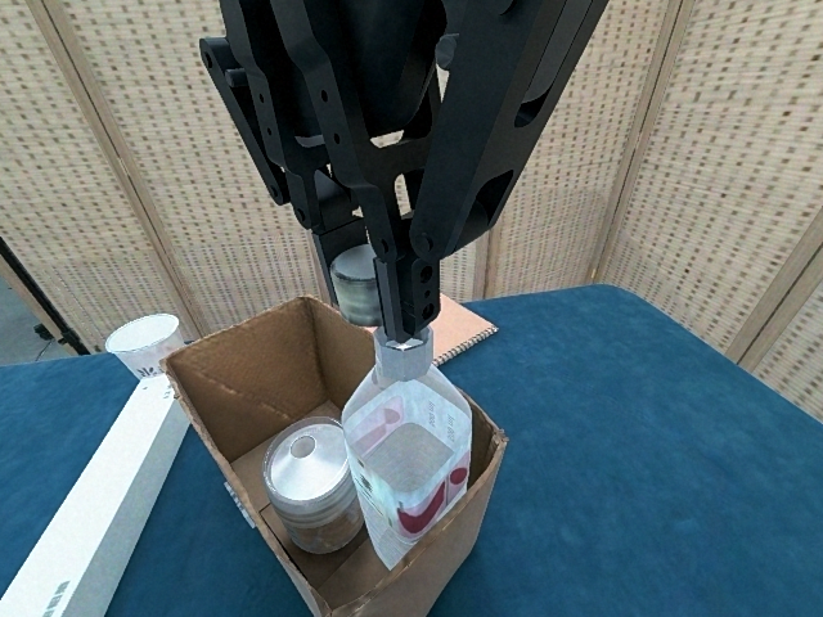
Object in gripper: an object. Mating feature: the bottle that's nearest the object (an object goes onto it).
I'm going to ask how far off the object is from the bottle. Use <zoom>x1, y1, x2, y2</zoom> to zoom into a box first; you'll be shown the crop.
<zoom>300, 200, 490, 390</zoom>
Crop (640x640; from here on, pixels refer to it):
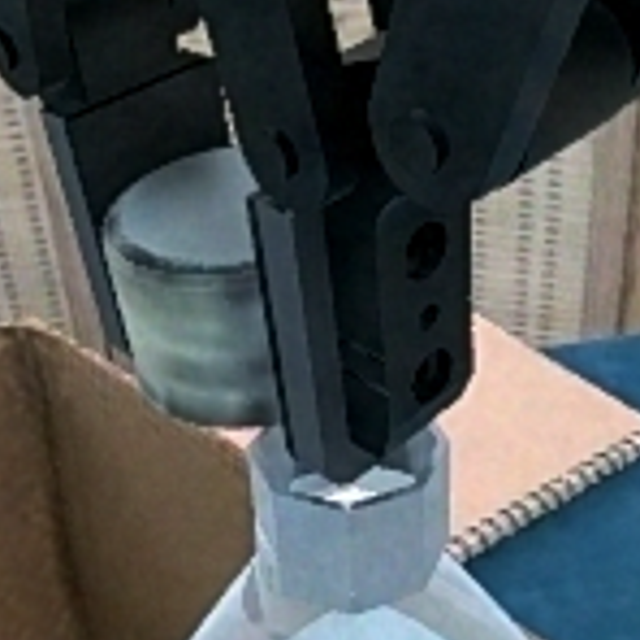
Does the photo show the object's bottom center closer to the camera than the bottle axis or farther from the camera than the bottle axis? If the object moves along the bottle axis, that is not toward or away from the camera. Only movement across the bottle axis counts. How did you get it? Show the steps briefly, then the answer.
Bottom at [261, 347], bottle at [347, 443]
Gap along the axis ≈ 11.8 mm
Pushed straight on, it lands at [269, 422]
Its miss has a component of 28.5 px farther from the camera
Scale that way ≈ 4.6 px/mm
Offset = 28.5 / 4.6 = 6.2 mm
Answer: Farther
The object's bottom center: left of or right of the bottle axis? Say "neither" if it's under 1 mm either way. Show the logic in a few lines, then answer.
Bottom at [261, 347], bottle at [347, 443]
Gap along the axis ≈ 11.8 mm
Pushed straight on, it lands at [269, 422]
Its miss has a component of 75.7 px left
Scale that way ≈ 7.58 px/mm
Offset = 75.7 / 7.58 = 10.0 mm
Answer: Left
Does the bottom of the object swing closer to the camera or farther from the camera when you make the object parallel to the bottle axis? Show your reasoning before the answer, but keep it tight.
If it were straight, the object would be seen about 58° from end-on
It's seen about 55° from end-on
Its rear end leans 58 - 55 = 3° closer to the camera, so its bottom points farther from the camera
Answer: Closer
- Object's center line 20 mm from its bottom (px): [235, 210]
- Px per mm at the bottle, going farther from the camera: 4.8
